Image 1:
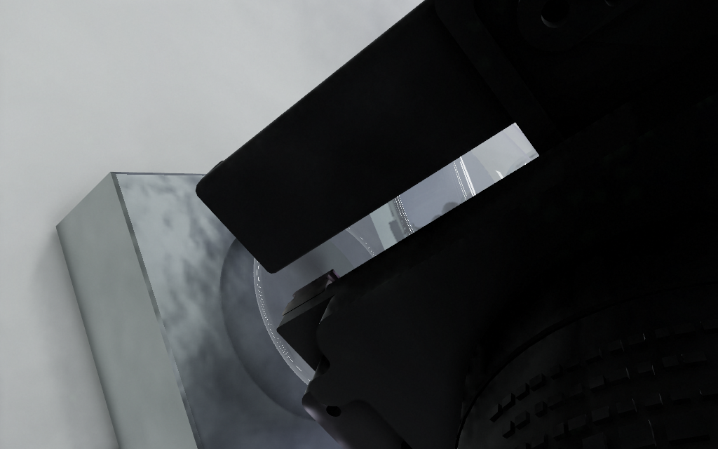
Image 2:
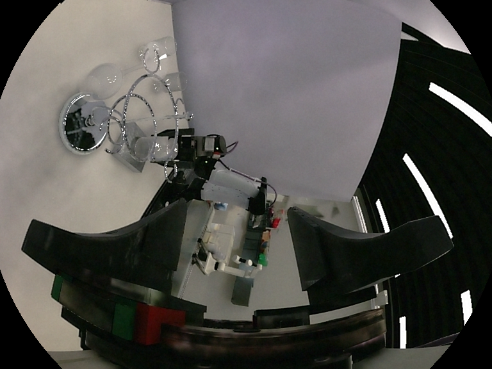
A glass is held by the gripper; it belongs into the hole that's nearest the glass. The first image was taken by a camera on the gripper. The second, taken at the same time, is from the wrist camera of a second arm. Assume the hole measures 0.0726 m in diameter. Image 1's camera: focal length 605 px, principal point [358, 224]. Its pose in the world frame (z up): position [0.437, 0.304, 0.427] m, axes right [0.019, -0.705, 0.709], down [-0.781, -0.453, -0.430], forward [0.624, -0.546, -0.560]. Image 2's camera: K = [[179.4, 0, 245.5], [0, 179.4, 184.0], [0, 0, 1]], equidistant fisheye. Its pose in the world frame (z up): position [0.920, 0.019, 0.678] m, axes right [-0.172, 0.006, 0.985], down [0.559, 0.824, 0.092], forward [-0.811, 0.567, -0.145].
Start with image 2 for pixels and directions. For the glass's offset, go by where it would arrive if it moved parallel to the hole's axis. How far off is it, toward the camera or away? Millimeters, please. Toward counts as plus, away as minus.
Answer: -3.7 mm
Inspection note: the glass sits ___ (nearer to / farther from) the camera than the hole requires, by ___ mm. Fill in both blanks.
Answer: Farther from, 3.7 mm
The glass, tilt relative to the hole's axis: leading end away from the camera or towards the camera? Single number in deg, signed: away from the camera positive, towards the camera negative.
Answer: +1
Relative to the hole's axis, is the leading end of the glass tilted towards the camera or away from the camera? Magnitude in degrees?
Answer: away, 1°
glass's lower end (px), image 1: [336, 301]
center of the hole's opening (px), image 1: [309, 313]
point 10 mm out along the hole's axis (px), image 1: [328, 303]
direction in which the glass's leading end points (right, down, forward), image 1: [-0.72, 0.44, 0.54]
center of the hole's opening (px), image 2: [137, 148]
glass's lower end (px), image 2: [142, 148]
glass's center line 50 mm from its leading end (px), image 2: [154, 148]
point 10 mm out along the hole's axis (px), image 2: [140, 148]
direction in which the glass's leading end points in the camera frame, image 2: [-0.98, -0.09, 0.16]
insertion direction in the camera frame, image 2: [-0.99, -0.09, 0.15]
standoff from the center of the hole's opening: 16.4 mm
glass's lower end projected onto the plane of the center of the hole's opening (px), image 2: [138, 148]
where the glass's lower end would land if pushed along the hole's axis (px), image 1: [303, 318]
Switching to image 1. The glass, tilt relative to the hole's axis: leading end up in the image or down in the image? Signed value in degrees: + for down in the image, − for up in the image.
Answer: 0
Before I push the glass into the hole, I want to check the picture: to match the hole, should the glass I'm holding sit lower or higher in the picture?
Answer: higher
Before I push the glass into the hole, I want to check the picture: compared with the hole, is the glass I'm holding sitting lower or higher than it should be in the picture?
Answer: lower
